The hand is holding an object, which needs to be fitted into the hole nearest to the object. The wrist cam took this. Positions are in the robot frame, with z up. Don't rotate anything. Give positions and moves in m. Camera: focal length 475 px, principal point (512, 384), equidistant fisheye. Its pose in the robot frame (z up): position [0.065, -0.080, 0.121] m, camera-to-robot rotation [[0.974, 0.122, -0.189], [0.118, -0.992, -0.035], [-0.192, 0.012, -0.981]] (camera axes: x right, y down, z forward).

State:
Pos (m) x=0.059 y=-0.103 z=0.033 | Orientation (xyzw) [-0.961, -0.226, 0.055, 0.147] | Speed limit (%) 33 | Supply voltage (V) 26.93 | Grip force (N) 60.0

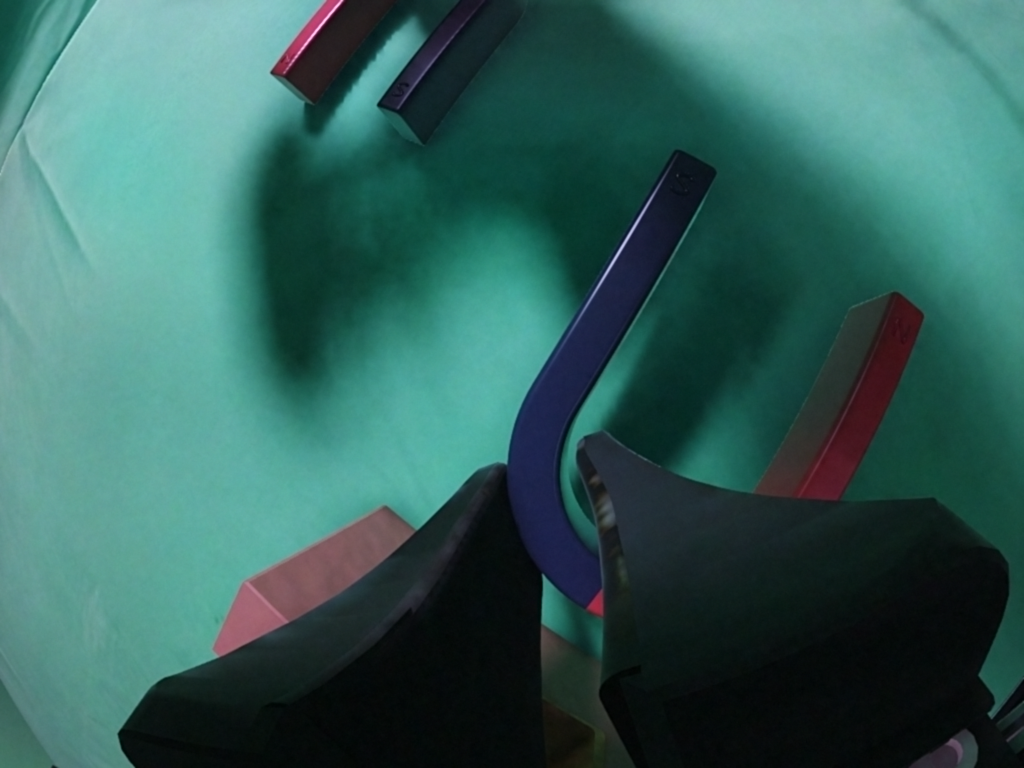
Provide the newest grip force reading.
60.0 N
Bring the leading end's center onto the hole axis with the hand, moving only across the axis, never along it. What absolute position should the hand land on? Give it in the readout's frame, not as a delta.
x=0.057 y=-0.102 z=0.041
